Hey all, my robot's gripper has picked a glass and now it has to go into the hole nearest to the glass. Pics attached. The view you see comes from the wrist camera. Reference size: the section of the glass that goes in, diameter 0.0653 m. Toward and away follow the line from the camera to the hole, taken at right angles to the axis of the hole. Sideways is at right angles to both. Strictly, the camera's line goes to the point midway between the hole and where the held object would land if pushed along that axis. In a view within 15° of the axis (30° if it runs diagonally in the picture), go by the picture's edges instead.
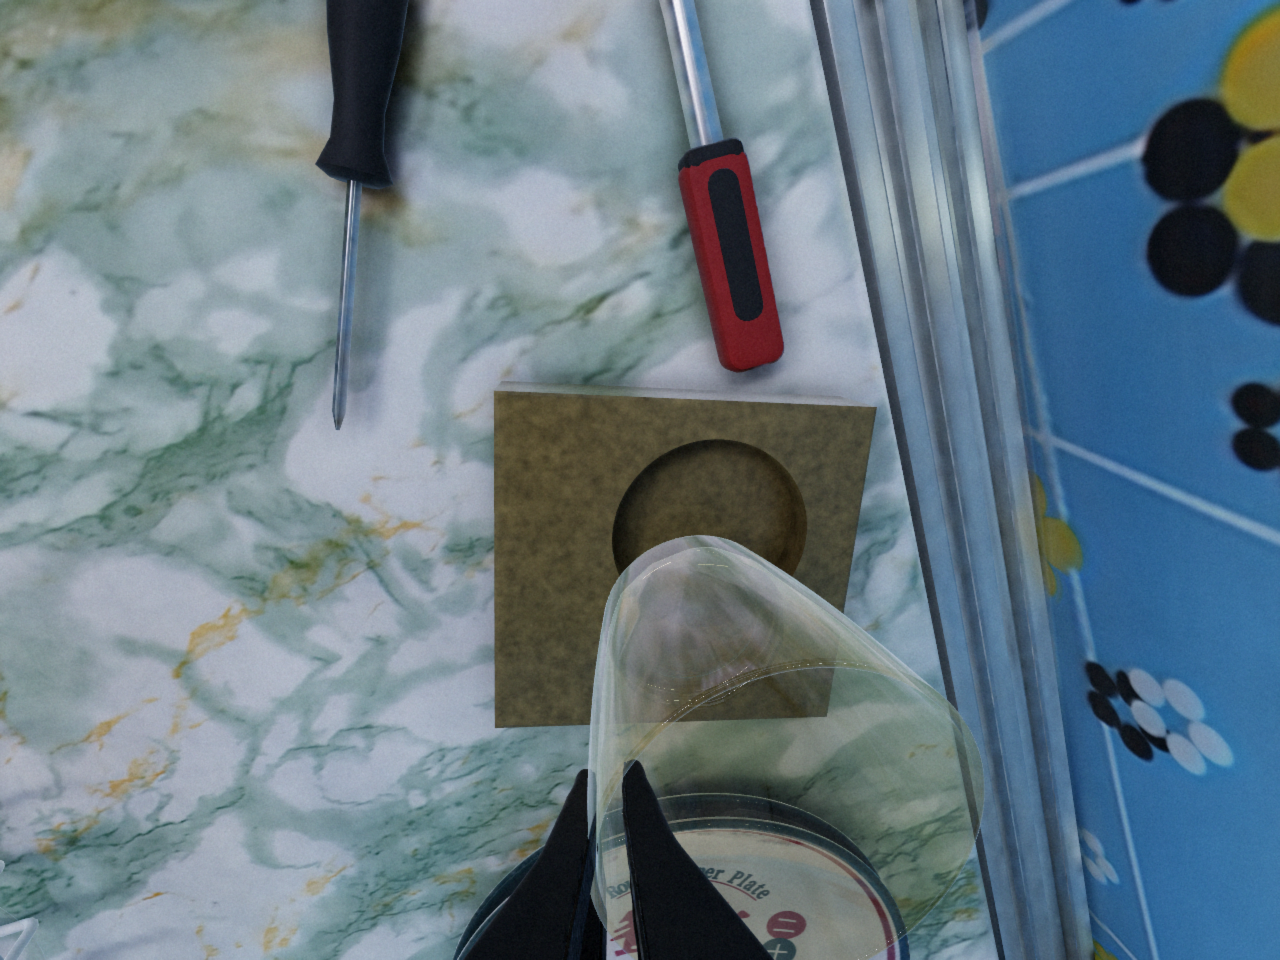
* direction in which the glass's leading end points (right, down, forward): [-0.14, -0.28, 0.95]
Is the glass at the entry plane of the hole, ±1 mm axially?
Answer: yes
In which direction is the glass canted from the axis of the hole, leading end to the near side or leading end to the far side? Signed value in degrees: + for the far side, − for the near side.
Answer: -1
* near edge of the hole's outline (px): (666, 452)
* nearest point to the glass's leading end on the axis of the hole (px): (711, 537)
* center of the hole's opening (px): (711, 537)
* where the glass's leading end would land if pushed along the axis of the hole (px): (691, 615)
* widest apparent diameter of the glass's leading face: 176 px
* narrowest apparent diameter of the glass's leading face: 153 px
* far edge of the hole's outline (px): (751, 614)
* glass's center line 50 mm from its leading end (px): (733, 709)
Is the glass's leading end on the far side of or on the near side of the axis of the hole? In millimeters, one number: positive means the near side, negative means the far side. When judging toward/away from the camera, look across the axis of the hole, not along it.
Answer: -22.3
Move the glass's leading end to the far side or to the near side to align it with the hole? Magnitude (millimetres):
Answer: near side, 22.3 mm
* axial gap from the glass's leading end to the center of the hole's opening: 0.7 mm
